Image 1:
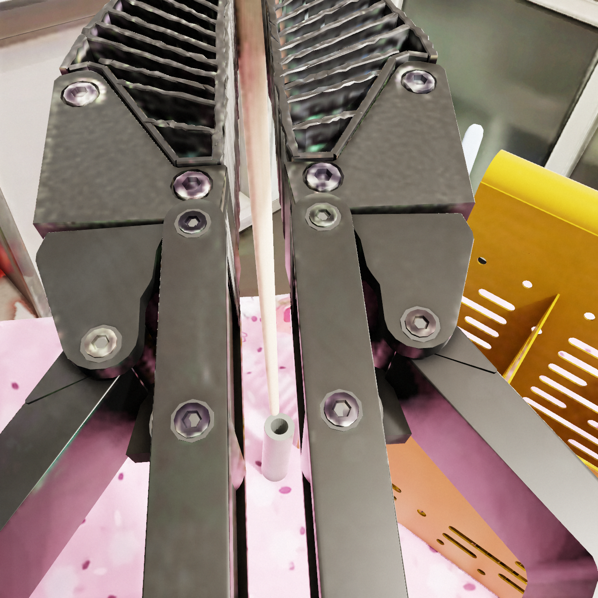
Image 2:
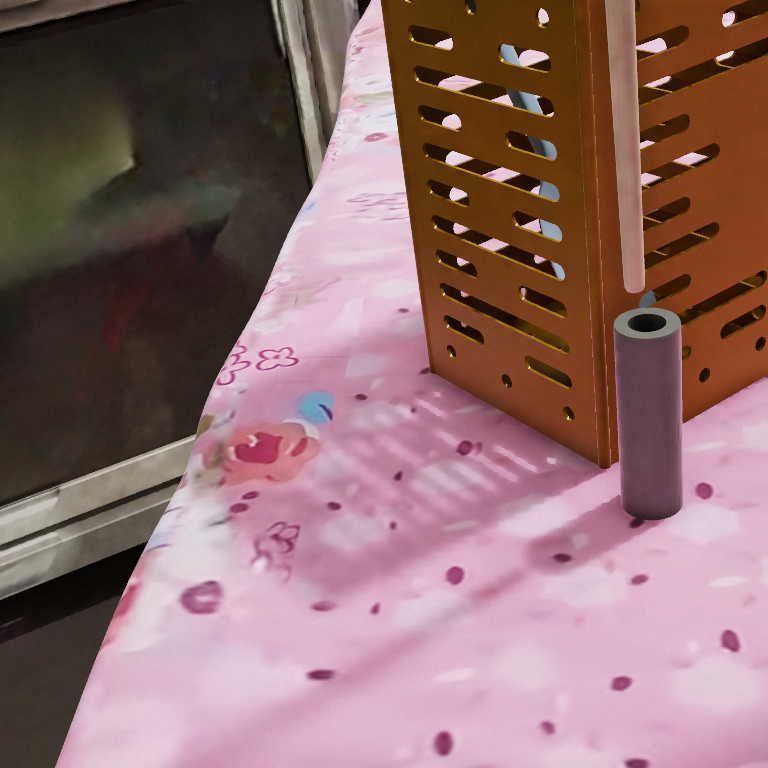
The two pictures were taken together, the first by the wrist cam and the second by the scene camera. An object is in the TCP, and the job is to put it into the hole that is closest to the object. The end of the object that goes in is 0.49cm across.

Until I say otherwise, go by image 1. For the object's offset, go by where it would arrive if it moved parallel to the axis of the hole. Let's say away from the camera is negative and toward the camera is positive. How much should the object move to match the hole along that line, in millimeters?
+1.9 mm
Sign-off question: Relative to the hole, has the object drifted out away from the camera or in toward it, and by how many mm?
Out away from the camera, 1.9 mm
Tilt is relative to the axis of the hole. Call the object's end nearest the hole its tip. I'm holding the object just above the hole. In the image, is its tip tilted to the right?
Yes
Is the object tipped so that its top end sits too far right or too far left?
left
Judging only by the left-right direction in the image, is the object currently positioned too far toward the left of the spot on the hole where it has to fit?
Yes
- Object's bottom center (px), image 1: (274, 412)
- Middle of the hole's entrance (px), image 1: (279, 426)
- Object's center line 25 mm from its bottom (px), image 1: (272, 384)
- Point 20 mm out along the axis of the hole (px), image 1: (281, 406)
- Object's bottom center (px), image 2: (634, 289)
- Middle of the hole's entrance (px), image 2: (646, 322)
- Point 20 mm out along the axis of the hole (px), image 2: (644, 242)
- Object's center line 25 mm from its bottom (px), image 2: (629, 188)
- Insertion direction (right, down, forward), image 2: [0.13, 0.85, 0.50]
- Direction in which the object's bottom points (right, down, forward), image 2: [0.16, 0.81, 0.56]
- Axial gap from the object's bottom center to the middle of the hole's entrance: 9.8 mm
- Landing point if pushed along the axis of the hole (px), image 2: (636, 328)
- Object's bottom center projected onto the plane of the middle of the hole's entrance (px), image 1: (273, 422)
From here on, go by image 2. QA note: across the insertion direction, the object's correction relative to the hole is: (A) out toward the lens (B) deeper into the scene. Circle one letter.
B
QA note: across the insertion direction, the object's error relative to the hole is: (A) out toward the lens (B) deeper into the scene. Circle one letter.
A
